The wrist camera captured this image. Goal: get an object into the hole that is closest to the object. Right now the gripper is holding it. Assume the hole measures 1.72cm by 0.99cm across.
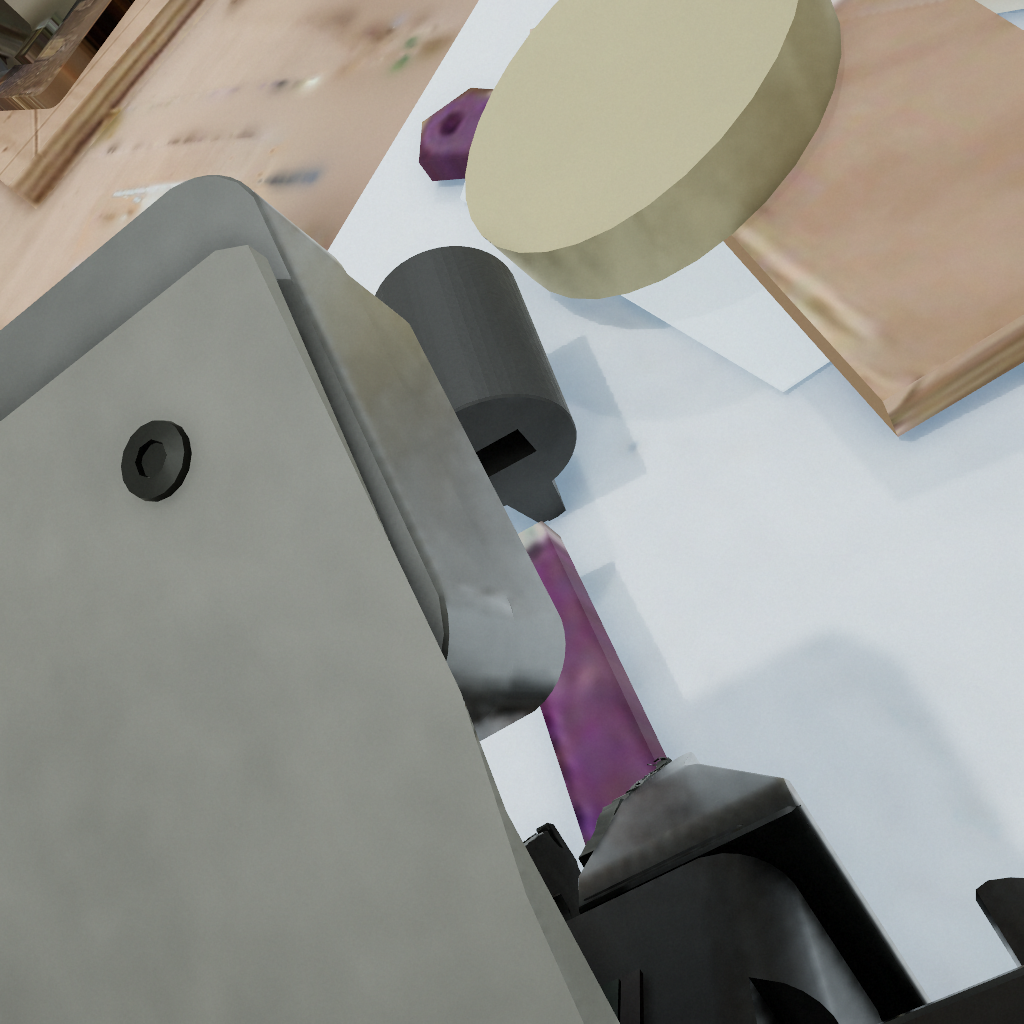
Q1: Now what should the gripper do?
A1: Tilt the object's rear end 3° left, pivoting on its leading end. Twist it 3° clockwise, as seen from its rear end. Move the object 1 mm left and 9 mm to the near side. Then slide it straight in.

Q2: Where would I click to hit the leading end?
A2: (524, 541)

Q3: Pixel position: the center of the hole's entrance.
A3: (494, 458)

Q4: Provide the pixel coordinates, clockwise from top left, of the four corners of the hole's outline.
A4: (451, 466), (517, 429), (536, 450), (472, 485)

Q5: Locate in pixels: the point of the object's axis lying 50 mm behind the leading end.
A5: (607, 750)

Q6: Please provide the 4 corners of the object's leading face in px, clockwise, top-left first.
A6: (488, 549), (540, 517), (559, 533), (508, 563)

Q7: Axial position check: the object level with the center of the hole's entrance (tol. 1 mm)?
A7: no
